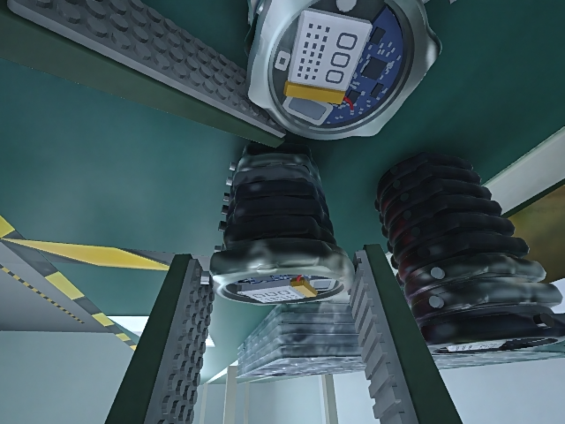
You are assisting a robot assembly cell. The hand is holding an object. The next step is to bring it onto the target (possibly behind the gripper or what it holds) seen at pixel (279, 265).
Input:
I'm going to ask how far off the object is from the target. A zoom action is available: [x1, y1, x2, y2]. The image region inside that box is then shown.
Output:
[80, 120, 350, 390]
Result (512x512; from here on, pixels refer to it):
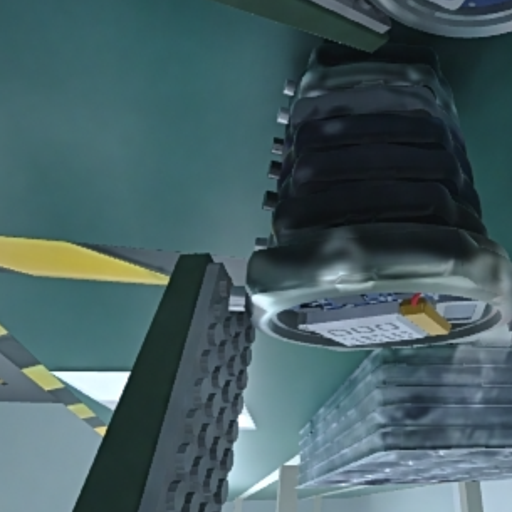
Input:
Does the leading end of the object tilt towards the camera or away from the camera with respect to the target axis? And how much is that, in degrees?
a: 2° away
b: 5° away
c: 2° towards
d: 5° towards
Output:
d
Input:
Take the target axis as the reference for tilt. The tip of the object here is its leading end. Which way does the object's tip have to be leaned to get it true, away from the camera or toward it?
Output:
Away
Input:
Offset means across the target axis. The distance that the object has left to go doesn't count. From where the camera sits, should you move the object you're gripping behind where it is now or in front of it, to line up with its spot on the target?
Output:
Behind
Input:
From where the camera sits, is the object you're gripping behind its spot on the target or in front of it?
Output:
In front
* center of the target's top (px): (378, 276)
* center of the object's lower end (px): (383, 269)
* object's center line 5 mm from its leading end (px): (384, 298)
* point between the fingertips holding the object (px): (378, 289)
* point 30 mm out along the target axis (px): (382, 444)
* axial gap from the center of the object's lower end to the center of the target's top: 4.6 mm
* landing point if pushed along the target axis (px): (382, 246)
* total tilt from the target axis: 5°
